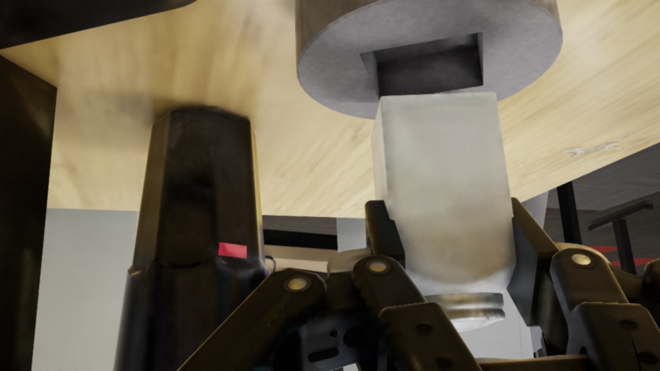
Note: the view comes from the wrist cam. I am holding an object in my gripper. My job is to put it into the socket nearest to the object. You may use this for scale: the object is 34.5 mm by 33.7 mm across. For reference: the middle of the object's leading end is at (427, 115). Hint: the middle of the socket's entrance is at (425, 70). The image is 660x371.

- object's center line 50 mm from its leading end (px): (444, 270)
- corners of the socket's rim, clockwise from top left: (359, 53), (482, 31), (483, 85), (379, 101)
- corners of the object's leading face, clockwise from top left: (380, 94), (496, 90), (467, 132), (370, 136)
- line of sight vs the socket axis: 62°
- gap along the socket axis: 12.6 mm
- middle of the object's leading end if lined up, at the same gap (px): (429, 106)
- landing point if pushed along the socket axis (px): (424, 80)
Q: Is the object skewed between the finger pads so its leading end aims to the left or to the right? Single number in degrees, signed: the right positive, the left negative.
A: -1
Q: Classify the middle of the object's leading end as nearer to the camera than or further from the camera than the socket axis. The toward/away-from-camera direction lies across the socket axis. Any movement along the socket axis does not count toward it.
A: further
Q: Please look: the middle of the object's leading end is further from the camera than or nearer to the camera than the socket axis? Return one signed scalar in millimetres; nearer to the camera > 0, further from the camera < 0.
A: -6.7
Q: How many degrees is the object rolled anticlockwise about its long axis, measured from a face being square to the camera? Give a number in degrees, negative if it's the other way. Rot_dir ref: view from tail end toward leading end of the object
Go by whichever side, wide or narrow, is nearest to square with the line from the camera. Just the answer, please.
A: -13
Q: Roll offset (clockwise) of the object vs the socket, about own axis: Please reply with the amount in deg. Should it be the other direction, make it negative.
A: 16
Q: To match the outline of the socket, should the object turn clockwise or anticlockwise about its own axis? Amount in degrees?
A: anticlockwise, 16°
